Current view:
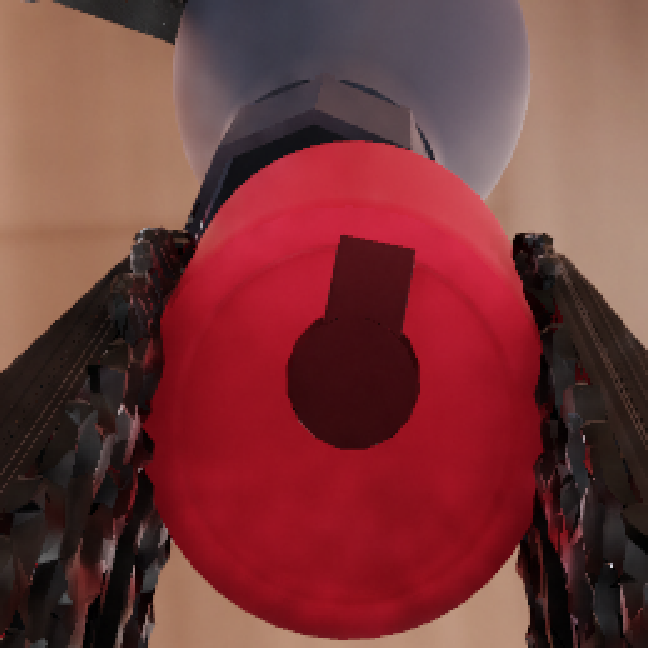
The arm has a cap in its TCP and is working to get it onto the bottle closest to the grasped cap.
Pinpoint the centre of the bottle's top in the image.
x=313, y=249
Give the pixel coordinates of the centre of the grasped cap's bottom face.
x=355, y=313
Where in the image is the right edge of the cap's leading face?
x=524, y=342
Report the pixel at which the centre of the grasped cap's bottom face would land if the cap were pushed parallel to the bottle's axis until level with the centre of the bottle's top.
x=356, y=299
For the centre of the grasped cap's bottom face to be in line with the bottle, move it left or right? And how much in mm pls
Left, 5 mm
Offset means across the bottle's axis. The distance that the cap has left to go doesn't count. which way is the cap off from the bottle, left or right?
right
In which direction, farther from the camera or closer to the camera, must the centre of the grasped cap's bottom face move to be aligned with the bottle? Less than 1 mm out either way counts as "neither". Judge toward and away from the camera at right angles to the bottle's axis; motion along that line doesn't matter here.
Closer
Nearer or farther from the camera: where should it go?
nearer
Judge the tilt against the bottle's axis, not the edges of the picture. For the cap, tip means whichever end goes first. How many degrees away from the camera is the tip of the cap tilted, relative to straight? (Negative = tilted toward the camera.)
2.3°
